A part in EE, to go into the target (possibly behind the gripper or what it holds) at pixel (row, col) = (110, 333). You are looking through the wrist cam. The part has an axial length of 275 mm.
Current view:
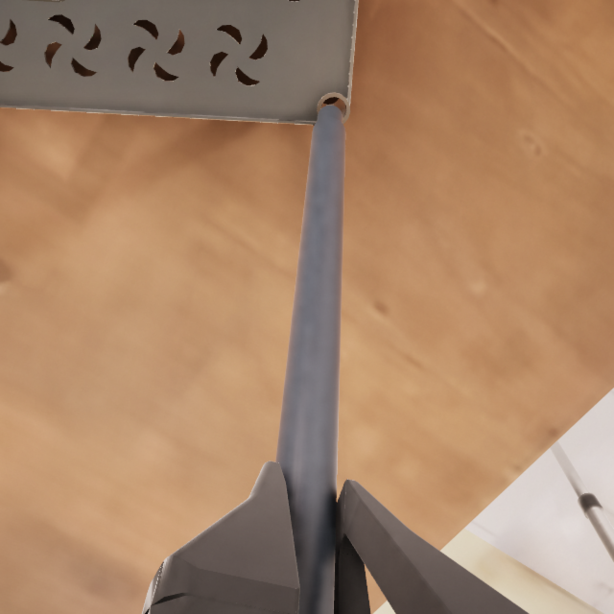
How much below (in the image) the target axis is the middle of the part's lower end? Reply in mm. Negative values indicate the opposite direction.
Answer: +2.4
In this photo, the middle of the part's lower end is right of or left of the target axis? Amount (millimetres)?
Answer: left, 2.0 mm
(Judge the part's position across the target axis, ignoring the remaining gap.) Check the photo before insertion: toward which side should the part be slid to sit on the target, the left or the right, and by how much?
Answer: The right, 2.0 mm
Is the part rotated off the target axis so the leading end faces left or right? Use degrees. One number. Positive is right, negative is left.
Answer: +4
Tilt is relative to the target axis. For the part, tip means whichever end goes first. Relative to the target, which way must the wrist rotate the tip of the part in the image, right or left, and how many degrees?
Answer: Left, 4 degrees
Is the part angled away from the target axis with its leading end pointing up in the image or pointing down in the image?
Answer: up
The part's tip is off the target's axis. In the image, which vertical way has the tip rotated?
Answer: Up
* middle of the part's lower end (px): [330, 117]
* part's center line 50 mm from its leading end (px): [326, 164]
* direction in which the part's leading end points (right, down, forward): [0.05, -0.62, 0.79]
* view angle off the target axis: 10°
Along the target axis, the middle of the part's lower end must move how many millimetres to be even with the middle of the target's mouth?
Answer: Unclear when looking along the axis: about 0 to 29 mm. A look from the side would help.
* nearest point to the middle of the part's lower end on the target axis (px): [334, 112]
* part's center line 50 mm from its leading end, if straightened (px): [335, 138]
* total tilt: 14°
